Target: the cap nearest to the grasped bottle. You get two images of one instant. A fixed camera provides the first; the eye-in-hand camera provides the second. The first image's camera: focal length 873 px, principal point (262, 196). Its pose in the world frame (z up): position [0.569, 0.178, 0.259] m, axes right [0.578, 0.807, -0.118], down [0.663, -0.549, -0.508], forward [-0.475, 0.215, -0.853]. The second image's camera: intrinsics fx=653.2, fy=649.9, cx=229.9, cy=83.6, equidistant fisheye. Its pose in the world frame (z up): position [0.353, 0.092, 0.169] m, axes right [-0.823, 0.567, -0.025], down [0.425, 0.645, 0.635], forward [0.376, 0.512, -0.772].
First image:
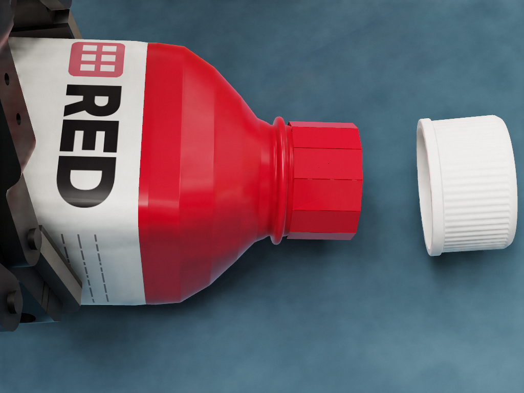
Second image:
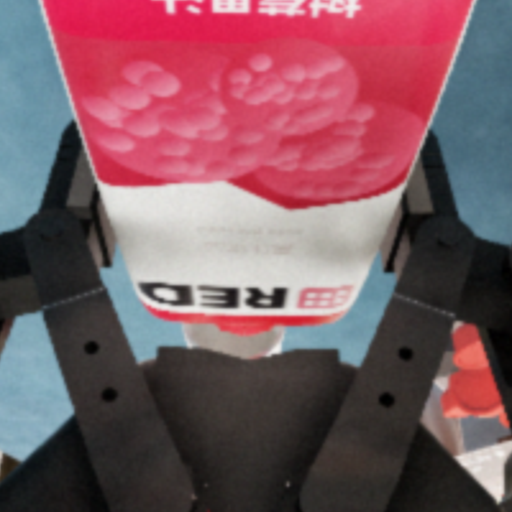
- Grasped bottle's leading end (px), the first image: (351, 181)
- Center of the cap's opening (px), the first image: (424, 187)
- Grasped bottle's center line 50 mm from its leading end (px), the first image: (176, 177)
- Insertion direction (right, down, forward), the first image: [0.99, -0.08, -0.09]
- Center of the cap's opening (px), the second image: (234, 319)
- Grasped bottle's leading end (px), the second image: (245, 291)
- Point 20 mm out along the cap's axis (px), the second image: (234, 291)
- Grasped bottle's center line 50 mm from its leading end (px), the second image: (247, 227)
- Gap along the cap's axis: 2.0 cm
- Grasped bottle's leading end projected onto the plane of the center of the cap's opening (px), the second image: (244, 319)
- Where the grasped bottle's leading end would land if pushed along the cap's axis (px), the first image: (422, 175)
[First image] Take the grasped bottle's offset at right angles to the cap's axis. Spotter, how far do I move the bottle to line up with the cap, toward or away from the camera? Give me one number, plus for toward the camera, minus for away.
+2 mm
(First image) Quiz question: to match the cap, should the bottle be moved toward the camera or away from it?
Toward it
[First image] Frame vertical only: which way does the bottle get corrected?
Toward the bottom
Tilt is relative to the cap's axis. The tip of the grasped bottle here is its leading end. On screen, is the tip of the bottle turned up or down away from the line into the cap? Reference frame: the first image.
down
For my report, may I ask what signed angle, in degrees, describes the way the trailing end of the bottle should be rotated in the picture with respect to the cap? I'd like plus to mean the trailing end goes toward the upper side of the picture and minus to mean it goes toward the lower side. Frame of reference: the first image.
-6°
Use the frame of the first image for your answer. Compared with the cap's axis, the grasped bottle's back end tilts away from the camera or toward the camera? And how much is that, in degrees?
Toward, 9°
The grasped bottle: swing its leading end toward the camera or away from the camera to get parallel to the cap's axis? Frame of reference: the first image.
Toward
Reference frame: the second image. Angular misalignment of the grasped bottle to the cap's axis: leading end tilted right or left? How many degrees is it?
0°
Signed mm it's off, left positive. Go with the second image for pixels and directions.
-4 mm
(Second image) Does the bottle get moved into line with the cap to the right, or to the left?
left
